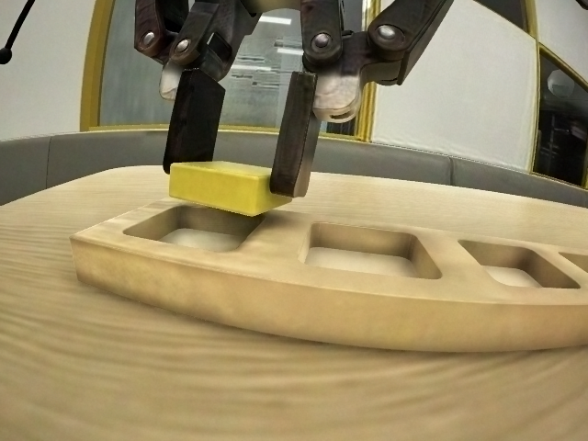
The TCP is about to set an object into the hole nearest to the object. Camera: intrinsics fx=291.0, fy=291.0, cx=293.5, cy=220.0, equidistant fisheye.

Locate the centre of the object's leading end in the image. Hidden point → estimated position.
(232, 199)
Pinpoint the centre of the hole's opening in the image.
(198, 223)
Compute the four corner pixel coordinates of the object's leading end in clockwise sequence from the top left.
(167, 197), (219, 188), (292, 202), (253, 218)
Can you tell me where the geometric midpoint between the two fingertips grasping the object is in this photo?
(232, 187)
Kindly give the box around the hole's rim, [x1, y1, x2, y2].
[116, 204, 268, 253]
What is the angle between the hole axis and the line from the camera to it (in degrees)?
73°
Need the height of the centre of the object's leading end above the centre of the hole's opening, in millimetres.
5.5 mm
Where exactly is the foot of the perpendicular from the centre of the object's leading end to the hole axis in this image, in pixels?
(198, 205)
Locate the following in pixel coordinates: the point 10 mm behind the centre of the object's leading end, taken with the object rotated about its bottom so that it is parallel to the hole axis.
(233, 169)
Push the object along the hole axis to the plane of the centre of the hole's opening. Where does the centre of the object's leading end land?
(232, 215)
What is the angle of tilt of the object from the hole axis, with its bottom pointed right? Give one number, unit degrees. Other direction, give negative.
-4
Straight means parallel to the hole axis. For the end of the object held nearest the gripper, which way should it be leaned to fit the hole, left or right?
left
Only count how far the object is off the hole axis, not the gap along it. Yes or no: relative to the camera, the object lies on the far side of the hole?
Yes
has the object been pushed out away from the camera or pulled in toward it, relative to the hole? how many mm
pushed out away from the camera, 8.2 mm
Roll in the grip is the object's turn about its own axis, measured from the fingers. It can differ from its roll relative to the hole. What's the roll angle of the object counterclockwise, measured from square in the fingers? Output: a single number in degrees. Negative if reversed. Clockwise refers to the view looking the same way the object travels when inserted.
-6
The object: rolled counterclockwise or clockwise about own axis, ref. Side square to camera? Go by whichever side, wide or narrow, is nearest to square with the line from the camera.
Clockwise
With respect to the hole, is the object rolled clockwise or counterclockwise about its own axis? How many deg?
Clockwise, 11°
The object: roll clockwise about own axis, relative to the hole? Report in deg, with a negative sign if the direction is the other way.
11
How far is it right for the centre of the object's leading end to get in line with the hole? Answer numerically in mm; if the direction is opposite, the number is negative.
-10.9
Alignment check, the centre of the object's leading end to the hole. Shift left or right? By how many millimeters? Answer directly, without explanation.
Left, 10.9 mm
